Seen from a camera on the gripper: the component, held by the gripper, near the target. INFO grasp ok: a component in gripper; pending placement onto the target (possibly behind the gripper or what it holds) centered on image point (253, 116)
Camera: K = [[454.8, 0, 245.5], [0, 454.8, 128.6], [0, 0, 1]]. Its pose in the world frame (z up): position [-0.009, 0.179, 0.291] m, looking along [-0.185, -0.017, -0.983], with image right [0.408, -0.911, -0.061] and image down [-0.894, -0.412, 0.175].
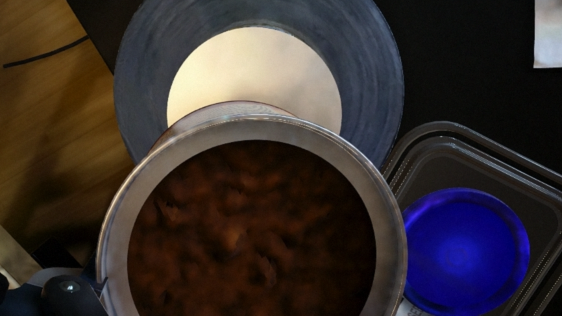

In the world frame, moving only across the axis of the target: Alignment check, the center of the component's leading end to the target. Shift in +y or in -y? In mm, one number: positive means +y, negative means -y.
9.7

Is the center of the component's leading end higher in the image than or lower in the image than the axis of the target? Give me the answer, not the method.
lower

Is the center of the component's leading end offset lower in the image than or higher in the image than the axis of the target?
lower

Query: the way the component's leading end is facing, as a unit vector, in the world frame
[-0.10, 0.12, -0.99]

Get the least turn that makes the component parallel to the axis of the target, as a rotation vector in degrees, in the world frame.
[-7, -6, 0]

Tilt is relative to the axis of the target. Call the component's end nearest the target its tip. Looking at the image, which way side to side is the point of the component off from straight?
Left

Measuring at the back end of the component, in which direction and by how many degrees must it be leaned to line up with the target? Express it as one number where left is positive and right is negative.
+8°

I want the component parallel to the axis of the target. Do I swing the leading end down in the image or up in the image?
up

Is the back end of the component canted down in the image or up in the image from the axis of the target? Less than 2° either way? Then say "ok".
up

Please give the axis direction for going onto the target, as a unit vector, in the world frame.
[0.00, 0.00, -1.00]

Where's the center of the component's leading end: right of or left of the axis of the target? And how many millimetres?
left, 5.0 mm

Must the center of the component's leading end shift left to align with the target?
no
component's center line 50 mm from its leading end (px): (252, 253)
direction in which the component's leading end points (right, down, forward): [-0.09, -0.13, 0.99]
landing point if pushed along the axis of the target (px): (241, 198)
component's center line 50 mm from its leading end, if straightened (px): (227, 260)
